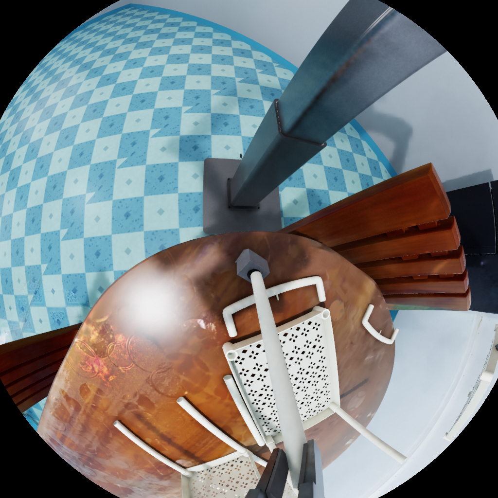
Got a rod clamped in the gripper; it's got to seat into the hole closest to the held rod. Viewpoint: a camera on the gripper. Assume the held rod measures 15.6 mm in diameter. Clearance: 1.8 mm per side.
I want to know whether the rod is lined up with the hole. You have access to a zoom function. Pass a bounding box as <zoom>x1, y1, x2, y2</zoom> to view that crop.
<zoom>210, 230, 310, 330</zoom>
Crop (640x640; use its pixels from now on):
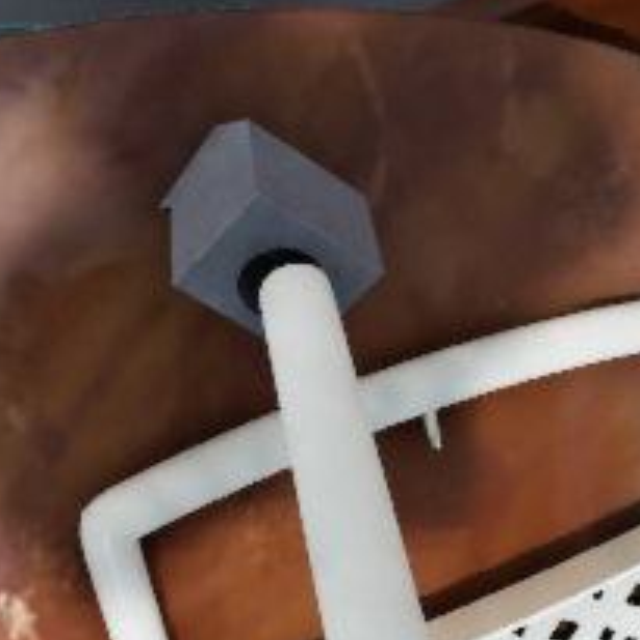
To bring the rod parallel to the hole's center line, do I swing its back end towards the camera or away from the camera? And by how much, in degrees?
Away, 1 degree
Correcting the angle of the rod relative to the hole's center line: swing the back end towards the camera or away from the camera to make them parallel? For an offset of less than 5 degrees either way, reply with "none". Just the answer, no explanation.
none
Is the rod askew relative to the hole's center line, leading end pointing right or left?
Left
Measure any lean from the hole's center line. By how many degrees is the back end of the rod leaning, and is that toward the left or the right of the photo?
3°, toward the right.
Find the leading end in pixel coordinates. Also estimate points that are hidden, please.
[295, 292]
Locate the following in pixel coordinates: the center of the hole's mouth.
[281, 283]
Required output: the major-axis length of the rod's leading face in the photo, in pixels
72 px
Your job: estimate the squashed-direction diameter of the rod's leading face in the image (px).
58 px
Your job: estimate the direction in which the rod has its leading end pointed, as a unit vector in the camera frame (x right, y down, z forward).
[-0.10, -0.46, 0.88]
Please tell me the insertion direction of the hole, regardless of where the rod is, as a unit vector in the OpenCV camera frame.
[-0.06, -0.48, 0.87]
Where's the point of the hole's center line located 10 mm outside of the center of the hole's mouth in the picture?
[284, 311]
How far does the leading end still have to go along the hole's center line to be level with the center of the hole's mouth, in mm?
4.4 mm
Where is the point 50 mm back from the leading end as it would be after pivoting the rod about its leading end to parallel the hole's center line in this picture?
[318, 453]
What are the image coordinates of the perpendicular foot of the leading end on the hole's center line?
[282, 295]
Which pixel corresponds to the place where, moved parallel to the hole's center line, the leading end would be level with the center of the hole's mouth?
[293, 281]
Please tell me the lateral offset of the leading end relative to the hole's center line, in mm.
2.7 mm
